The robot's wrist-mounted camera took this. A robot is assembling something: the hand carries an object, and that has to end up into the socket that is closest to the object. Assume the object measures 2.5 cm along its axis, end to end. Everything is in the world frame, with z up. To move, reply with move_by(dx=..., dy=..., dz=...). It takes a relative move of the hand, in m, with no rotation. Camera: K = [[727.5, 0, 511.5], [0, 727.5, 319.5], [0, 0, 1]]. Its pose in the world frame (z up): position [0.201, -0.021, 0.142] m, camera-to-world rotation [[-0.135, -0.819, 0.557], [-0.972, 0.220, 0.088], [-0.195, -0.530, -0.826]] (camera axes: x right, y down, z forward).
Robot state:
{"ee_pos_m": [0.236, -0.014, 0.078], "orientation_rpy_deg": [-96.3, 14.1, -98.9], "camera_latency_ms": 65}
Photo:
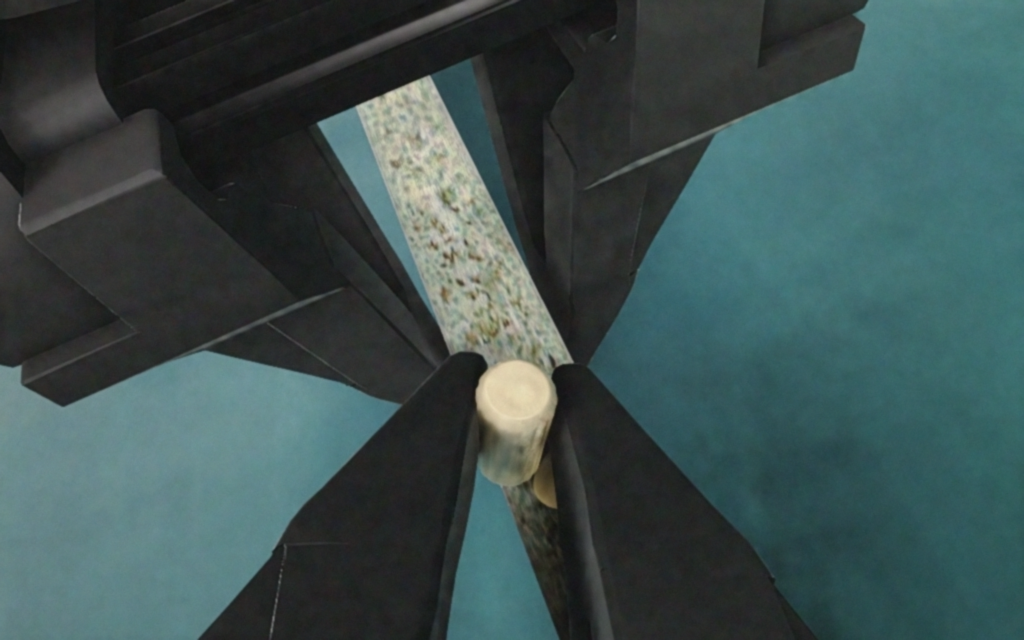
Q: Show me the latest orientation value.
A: [-96.3, 14.1, -98.9]
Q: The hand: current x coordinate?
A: 0.236 m
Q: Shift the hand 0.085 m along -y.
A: move_by(dx=0.000, dy=-0.085, dz=0.000)
